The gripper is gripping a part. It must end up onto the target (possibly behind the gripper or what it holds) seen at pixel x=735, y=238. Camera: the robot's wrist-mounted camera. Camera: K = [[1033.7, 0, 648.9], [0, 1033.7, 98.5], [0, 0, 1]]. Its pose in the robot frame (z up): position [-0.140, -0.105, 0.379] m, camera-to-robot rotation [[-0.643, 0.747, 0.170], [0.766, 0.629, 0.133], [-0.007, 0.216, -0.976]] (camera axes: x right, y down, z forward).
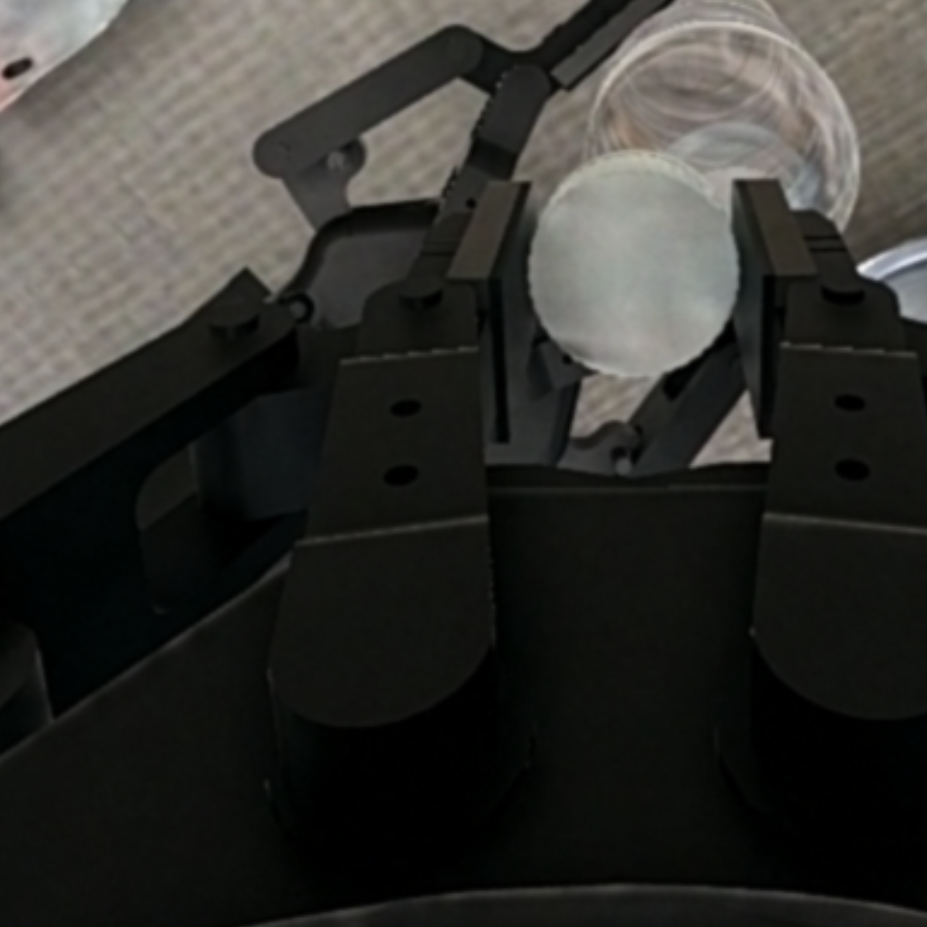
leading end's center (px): (634, 248)
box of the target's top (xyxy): [660, 166, 811, 308]
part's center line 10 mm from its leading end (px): (633, 264)
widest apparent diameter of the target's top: 152 px
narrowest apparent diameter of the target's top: 142 px
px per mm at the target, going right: 6.1
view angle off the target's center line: 20.6°
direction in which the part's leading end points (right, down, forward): [0.01, -0.09, 1.00]
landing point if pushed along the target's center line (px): (635, 226)
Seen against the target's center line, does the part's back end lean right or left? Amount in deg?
0.7° right
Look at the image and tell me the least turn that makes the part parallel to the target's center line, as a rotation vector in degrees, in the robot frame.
[-5, 6, 0]
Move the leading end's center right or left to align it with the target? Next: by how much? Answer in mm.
16.2 mm right
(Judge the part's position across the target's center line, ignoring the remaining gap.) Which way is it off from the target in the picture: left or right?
Left
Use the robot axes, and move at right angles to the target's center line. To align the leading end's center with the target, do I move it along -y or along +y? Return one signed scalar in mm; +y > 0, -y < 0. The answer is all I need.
13.9
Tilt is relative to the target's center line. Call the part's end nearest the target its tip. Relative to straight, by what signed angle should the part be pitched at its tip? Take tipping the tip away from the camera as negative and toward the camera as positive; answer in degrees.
+7.5°
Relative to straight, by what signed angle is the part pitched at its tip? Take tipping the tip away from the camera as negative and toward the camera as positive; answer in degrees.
-7.5°
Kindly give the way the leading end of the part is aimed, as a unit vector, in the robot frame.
[0.10, 0.08, -0.99]
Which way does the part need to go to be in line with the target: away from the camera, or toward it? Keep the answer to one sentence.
It needs to go away from the camera.
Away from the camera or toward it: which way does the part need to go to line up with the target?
away
